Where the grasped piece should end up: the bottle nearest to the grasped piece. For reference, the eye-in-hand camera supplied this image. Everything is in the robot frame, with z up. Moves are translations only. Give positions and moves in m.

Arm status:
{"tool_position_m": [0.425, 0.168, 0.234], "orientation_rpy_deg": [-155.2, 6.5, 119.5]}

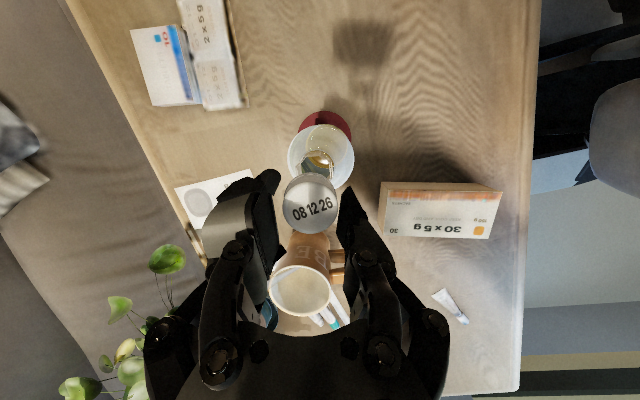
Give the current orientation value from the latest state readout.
[-155.2, 6.5, 119.5]
